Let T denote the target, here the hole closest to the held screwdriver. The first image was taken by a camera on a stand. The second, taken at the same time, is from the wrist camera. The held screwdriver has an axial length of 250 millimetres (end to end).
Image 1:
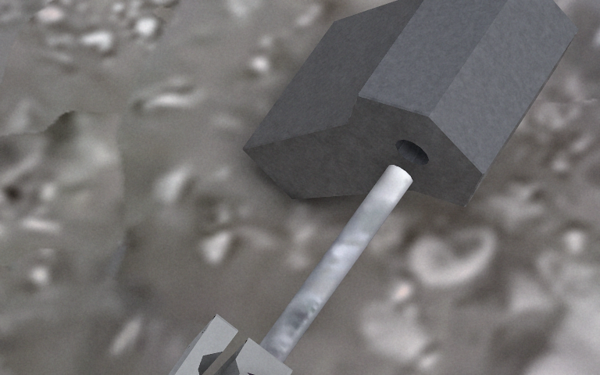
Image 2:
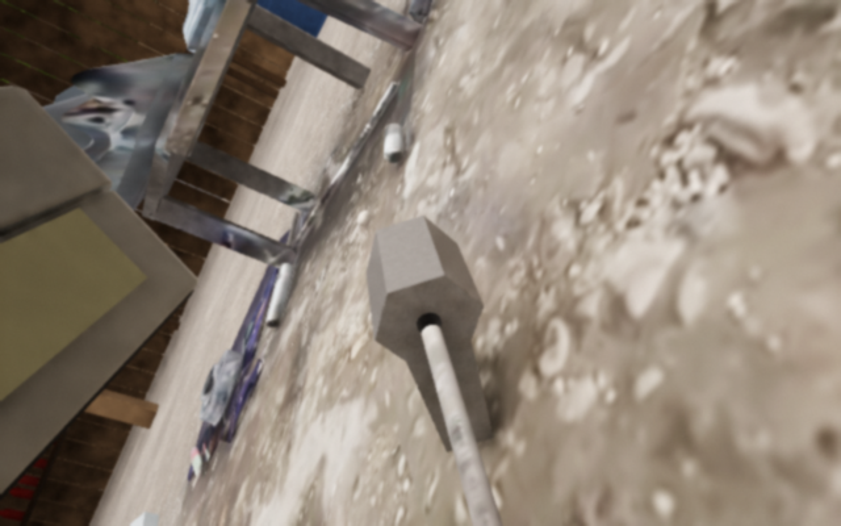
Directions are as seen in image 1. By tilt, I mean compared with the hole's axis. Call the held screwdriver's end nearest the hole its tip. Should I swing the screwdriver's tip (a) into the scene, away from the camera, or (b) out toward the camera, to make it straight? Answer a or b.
a
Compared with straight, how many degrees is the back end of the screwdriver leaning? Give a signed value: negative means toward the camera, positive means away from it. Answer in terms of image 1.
+6°
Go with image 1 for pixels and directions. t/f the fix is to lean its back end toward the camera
true
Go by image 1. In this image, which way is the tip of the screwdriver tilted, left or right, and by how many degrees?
Right, 2 degrees
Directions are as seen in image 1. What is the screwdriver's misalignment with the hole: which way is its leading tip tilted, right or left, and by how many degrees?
Right, 2 degrees
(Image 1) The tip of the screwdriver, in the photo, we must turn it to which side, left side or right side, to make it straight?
left
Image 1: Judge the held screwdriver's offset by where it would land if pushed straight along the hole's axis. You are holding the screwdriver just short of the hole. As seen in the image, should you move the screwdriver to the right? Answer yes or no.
No
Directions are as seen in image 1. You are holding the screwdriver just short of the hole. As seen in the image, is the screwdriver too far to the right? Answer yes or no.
Yes
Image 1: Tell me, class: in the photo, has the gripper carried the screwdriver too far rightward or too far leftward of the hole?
It has carried it too far rightward.
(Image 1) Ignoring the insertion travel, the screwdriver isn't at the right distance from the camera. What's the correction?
Move it farther from the camera.
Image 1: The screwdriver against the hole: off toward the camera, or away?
toward the camera
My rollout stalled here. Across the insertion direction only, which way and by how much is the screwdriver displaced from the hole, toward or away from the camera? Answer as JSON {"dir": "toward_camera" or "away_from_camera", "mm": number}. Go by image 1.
{"dir": "toward_camera", "mm": 1.6}
